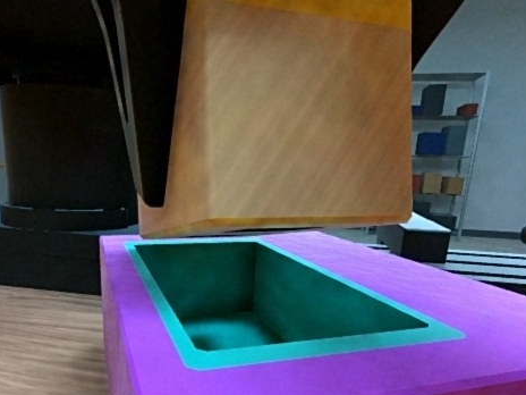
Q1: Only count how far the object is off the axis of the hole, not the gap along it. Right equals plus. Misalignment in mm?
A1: -0.8 mm
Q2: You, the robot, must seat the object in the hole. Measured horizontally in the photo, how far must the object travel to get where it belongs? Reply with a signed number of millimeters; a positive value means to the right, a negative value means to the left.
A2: +0.8 mm
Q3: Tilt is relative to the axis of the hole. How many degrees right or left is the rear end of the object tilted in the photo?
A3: 4° left.
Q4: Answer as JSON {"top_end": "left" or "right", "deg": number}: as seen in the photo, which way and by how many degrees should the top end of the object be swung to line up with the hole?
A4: {"top_end": "right", "deg": 4}
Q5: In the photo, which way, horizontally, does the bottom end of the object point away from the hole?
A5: Right
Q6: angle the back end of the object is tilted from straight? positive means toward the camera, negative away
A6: -11°
